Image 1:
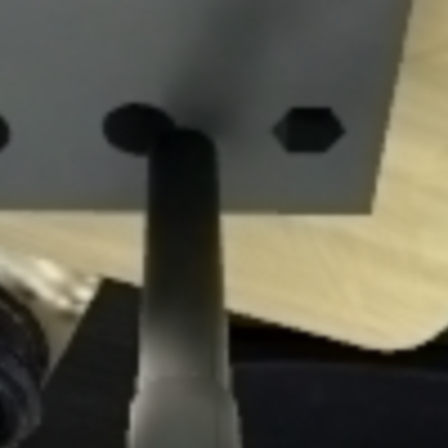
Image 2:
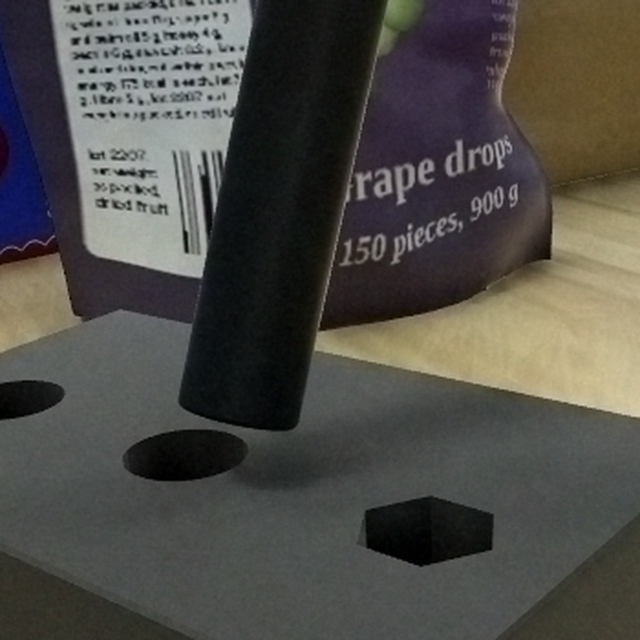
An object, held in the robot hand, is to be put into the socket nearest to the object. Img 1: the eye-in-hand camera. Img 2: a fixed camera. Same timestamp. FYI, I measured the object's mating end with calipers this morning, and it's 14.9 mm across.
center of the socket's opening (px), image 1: (139, 130)
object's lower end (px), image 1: (183, 157)
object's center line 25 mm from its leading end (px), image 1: (183, 220)
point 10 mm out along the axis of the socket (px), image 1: (136, 165)
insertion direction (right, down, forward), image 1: [0.05, -0.89, 0.46]
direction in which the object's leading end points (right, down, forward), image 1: [0.00, -0.68, 0.74]
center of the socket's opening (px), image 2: (185, 453)
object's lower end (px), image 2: (236, 416)
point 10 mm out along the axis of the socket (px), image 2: (178, 381)
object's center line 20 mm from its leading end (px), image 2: (270, 254)
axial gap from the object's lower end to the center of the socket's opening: 7.4 mm
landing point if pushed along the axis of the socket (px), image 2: (241, 472)
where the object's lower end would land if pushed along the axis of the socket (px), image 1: (184, 131)
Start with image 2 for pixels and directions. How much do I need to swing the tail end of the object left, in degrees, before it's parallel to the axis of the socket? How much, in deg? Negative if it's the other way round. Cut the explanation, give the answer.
16
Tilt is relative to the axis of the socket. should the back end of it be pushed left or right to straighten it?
left
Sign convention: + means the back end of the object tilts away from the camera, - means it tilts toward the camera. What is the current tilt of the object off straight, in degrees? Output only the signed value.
+12
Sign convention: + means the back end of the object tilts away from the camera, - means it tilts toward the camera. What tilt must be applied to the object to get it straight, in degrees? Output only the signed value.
-12
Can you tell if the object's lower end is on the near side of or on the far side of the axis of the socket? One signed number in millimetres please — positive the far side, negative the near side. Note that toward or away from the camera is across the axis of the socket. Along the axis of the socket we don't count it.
-7.2
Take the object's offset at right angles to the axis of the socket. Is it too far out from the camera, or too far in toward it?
Too far in toward the camera, 7.2 mm.
